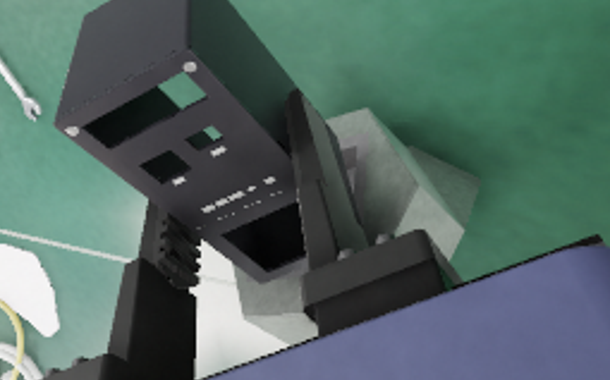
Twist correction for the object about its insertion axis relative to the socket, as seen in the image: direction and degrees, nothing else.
clockwise 19°
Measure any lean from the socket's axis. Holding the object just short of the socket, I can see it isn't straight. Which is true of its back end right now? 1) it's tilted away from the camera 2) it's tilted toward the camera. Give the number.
2
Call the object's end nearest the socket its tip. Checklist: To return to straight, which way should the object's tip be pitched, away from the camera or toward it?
The tip should be pitched 7° toward the camera.
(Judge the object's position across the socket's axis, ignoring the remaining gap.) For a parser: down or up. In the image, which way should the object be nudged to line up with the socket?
up
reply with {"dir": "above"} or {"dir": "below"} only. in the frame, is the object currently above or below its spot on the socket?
{"dir": "below"}
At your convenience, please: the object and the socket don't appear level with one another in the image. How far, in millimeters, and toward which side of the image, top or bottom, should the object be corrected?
Toward the top, 2 mm
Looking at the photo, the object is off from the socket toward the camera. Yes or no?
Yes
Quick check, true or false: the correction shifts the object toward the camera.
False
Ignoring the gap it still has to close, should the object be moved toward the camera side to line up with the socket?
No
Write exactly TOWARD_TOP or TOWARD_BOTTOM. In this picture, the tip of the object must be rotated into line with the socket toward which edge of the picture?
TOWARD_TOP
